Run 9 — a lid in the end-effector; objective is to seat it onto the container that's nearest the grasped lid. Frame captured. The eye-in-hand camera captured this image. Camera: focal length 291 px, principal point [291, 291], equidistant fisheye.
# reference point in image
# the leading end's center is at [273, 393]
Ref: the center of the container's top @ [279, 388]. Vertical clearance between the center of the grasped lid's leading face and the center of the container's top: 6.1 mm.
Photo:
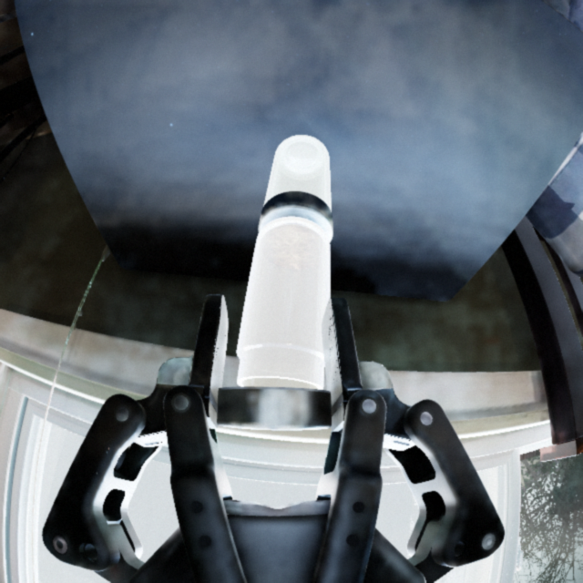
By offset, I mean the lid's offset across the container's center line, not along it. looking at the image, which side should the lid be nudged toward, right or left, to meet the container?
right
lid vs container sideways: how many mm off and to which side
2.3 mm, left
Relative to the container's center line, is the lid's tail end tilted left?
no
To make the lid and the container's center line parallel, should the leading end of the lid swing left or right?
right
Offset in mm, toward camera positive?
16.7 mm
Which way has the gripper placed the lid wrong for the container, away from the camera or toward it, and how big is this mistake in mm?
Toward the camera, 16.7 mm.
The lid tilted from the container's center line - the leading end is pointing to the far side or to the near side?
near side
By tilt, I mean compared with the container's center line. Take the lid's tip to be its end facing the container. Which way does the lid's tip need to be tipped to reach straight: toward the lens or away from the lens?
Away from the lens, by 7.1°.
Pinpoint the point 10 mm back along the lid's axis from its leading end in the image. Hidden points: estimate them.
[273, 418]
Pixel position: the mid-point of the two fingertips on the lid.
[275, 308]
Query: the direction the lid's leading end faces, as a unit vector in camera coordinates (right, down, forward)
[0.01, -0.90, 0.43]
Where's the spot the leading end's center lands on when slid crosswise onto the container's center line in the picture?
[278, 401]
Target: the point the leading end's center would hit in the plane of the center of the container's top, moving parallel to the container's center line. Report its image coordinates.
[275, 377]
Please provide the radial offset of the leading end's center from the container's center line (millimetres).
16.9 mm
